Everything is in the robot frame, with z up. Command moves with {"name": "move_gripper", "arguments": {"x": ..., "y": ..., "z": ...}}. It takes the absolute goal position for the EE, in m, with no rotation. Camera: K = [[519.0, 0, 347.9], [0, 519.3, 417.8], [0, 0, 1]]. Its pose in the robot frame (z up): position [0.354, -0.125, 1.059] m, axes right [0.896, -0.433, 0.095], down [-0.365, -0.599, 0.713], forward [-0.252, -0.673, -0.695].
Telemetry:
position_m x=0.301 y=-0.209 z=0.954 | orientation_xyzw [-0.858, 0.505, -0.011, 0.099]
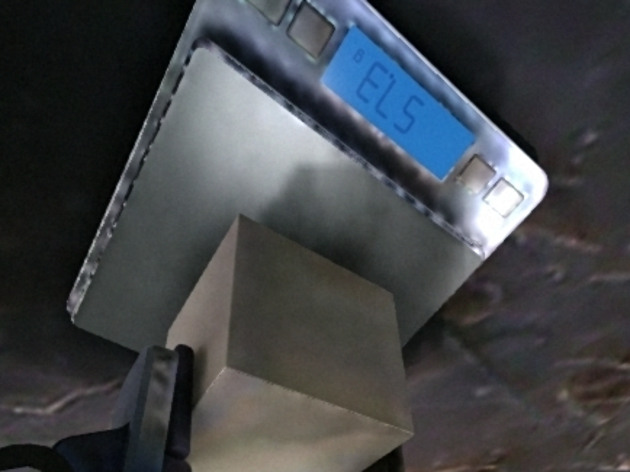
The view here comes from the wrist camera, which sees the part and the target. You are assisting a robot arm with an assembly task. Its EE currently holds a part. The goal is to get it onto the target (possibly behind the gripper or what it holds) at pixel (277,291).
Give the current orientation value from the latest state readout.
[-0.858, 0.505, -0.011, 0.099]
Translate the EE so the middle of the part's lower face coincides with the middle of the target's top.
{"name": "move_gripper", "arguments": {"x": 0.301, "y": -0.209, "z": 0.942}}
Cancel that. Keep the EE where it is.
{"name": "move_gripper", "arguments": {"x": 0.301, "y": -0.209, "z": 0.954}}
